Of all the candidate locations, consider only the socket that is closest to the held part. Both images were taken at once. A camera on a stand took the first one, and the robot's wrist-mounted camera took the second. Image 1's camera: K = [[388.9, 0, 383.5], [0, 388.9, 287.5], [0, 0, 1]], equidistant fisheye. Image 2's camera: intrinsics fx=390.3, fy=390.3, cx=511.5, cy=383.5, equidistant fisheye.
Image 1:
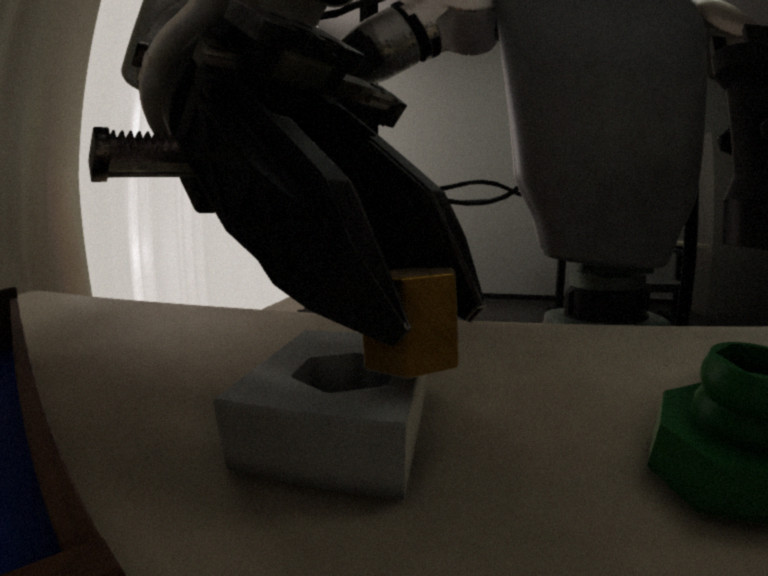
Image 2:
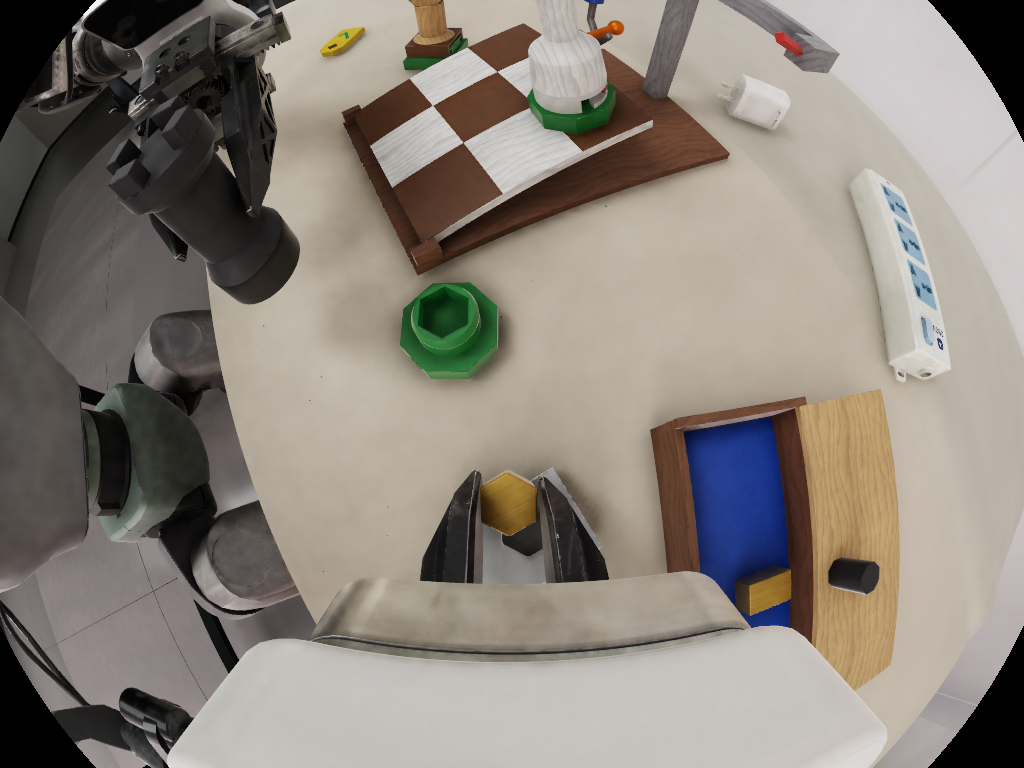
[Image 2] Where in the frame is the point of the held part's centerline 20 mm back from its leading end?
(508, 504)
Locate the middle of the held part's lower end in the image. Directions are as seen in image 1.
(413, 361)
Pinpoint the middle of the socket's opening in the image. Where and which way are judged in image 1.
(344, 370)
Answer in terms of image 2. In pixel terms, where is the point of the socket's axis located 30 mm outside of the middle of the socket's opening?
(532, 542)
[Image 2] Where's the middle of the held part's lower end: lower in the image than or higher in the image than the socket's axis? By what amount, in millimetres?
Higher, 14.0 mm
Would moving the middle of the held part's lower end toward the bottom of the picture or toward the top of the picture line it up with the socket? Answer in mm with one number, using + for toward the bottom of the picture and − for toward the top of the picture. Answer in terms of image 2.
14.0
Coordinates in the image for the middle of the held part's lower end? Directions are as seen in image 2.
(508, 497)
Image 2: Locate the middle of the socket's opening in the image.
(528, 531)
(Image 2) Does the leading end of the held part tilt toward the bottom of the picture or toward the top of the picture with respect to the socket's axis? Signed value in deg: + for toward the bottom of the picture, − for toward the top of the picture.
-5
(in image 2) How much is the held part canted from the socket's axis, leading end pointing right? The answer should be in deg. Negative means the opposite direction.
0
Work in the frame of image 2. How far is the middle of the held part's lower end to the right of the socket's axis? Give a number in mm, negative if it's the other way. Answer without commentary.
-8.0
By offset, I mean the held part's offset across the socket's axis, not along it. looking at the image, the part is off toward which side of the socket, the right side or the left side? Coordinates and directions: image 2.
the left side
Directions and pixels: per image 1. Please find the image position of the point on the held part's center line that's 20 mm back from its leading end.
(408, 272)
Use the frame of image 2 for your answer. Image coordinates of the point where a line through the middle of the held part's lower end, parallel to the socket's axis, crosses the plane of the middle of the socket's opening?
(508, 497)
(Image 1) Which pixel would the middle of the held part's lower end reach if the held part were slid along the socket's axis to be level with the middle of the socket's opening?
(413, 375)
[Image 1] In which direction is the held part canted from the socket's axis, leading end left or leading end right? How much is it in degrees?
Right, 4 deg
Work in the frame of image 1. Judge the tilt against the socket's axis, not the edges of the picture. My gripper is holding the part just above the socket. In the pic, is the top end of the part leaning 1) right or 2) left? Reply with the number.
2
